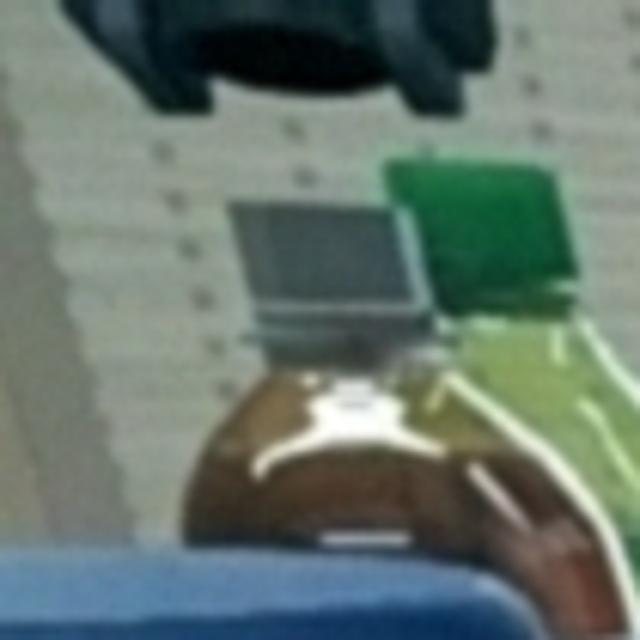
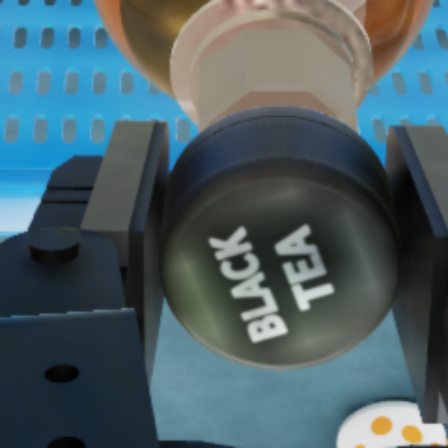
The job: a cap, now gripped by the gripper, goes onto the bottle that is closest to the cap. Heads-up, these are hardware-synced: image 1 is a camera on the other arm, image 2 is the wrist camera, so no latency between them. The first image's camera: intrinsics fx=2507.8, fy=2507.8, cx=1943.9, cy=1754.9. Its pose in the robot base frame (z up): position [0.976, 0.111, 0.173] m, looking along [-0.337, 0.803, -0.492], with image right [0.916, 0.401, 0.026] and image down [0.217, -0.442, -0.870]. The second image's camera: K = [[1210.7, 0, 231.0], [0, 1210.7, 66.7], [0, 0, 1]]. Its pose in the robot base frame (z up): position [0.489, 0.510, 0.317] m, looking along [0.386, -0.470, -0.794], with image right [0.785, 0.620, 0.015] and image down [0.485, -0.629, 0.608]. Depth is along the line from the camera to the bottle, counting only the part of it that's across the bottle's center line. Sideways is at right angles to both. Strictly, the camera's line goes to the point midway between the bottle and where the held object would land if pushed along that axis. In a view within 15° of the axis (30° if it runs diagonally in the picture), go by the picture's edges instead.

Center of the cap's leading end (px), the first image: (287, 60)
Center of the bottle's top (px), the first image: (318, 205)
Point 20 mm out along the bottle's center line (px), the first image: (279, 48)
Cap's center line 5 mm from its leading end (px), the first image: (279, 22)
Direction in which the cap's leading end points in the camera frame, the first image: [0.07, 0.96, 0.26]
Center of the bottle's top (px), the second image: (276, 145)
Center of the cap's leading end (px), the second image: (277, 208)
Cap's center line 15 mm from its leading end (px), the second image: (280, 269)
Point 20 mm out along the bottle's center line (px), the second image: (282, 244)
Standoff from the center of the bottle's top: 19 mm
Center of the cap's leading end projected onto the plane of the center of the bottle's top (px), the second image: (272, 116)
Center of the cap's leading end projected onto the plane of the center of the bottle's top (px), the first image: (323, 206)
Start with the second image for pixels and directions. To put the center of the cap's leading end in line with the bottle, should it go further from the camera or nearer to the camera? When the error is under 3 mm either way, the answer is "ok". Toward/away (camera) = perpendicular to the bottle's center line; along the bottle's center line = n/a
Further
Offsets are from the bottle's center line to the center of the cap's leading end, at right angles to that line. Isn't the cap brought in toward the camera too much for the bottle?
Yes
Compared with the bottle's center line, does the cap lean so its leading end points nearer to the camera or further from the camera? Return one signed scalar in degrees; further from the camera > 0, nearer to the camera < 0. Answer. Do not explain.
15
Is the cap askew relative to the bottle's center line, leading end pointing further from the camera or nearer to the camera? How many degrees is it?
Further, 15°
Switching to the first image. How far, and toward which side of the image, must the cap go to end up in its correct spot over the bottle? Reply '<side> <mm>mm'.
left 1mm
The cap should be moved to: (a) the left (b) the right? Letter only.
a
